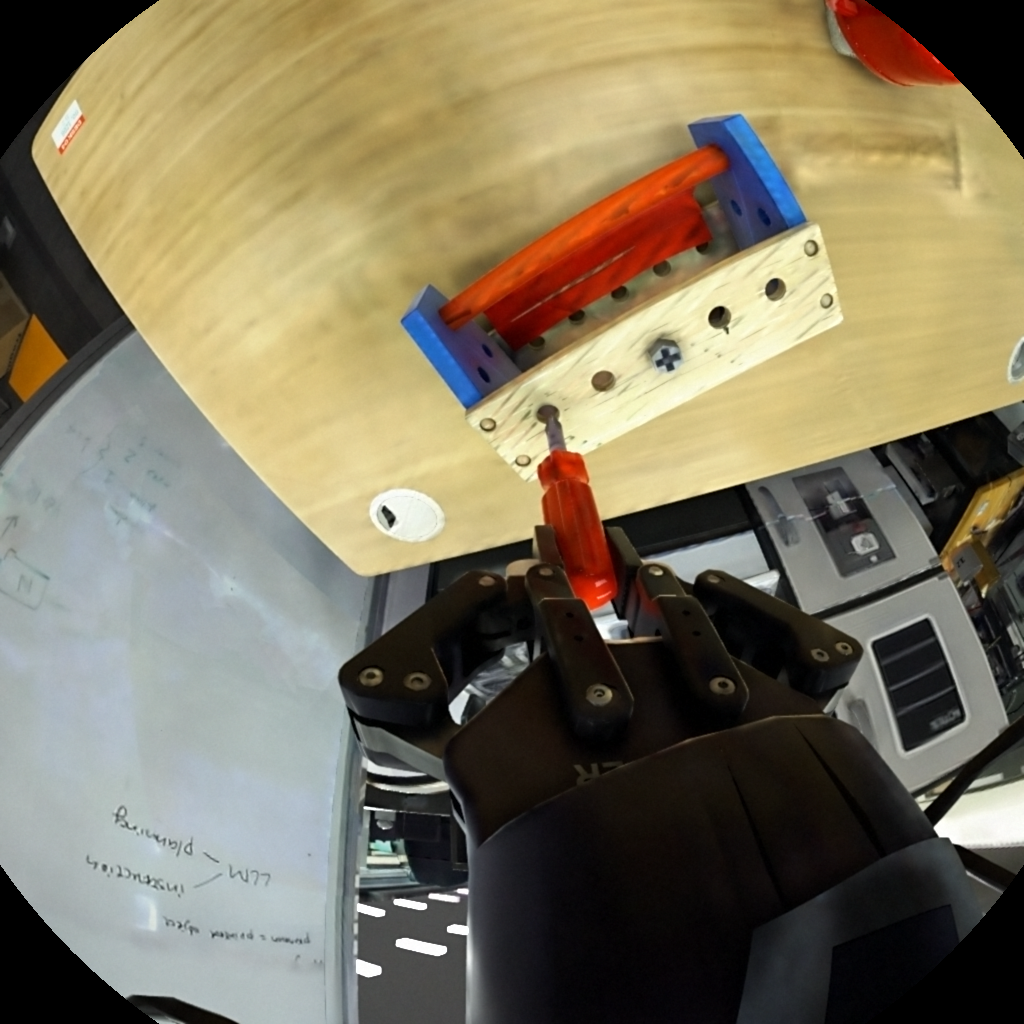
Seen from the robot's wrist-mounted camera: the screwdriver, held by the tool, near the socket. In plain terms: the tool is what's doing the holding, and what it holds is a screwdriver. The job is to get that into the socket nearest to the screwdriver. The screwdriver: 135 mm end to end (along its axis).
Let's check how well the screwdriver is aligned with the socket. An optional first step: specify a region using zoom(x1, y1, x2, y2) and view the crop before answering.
zoom(500, 360, 600, 460)
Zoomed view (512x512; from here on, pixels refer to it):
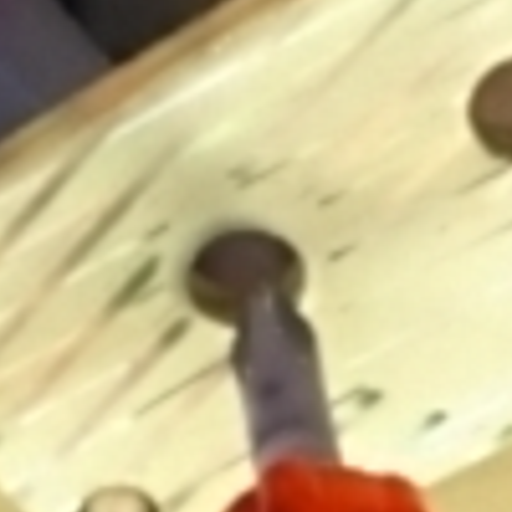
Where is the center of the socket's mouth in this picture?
(247, 280)
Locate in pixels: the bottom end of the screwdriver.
(263, 300)
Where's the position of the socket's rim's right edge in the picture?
(307, 273)
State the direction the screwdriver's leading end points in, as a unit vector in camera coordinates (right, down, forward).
[-0.02, -0.64, 0.77]
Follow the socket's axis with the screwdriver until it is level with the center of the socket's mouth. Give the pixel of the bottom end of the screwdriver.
(257, 256)
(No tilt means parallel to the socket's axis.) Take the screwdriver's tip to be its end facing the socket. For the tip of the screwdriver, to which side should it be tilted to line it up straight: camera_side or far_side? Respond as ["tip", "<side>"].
["tip", "camera_side"]
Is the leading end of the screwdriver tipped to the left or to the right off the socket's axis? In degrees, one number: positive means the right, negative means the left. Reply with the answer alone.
-2
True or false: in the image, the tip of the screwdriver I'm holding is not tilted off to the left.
False
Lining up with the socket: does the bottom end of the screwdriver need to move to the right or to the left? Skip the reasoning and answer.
Left
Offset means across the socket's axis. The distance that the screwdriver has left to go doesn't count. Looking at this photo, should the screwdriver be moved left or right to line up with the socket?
It should be moved left.
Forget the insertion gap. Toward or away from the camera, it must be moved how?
Away from the camera
